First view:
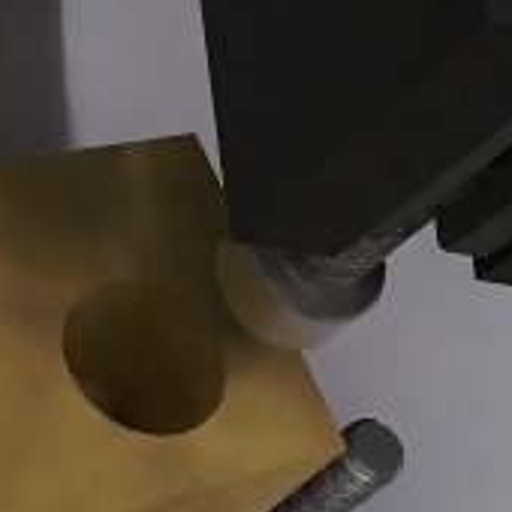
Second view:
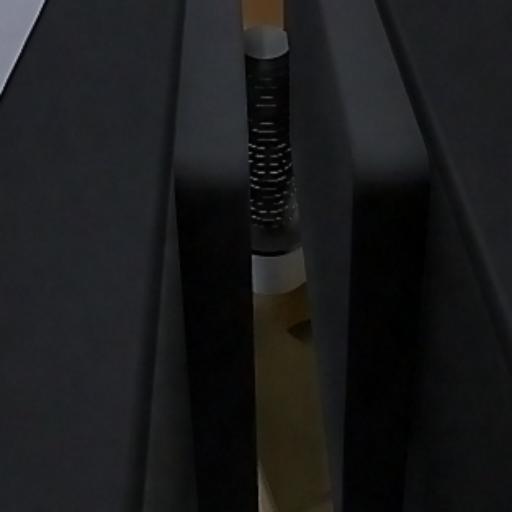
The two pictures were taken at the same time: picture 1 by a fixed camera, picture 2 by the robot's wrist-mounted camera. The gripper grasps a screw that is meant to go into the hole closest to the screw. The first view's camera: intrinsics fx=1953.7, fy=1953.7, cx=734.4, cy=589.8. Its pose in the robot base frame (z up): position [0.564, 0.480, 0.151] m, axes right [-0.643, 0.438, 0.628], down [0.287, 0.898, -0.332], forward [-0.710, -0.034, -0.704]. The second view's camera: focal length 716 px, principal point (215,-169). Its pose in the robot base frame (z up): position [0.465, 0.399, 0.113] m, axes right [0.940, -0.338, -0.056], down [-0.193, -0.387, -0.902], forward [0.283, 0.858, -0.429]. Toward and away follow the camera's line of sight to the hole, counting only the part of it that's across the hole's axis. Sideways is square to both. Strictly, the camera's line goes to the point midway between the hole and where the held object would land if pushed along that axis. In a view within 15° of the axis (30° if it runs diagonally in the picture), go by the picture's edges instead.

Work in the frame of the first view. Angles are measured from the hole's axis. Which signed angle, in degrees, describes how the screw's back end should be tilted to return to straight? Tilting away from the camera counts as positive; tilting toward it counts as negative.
+4°

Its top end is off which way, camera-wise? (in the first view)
Toward the camera.

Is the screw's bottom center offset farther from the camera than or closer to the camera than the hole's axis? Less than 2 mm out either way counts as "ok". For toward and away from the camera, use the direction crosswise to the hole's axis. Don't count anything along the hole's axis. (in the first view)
Farther

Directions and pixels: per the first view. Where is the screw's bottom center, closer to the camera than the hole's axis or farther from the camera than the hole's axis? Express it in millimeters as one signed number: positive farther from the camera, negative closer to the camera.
5

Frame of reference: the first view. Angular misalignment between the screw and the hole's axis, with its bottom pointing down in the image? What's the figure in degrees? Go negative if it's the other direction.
-2

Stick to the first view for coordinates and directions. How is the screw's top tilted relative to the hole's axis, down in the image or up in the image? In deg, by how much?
Down, 2°
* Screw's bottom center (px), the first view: (280,284)
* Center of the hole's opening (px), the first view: (146,356)
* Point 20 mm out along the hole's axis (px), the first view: (278,224)
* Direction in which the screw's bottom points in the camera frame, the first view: [-0.63, 0.27, 0.73]
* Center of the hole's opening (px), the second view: (321,289)
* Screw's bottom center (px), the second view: (267,251)
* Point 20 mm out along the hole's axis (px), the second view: (323,160)
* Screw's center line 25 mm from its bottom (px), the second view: (264,50)
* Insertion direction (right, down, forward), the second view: [0.06, 0.90, 0.43]
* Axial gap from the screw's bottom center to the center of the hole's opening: 9 mm
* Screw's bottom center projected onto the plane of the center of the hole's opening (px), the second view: (269,308)
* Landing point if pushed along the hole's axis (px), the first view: (219,342)
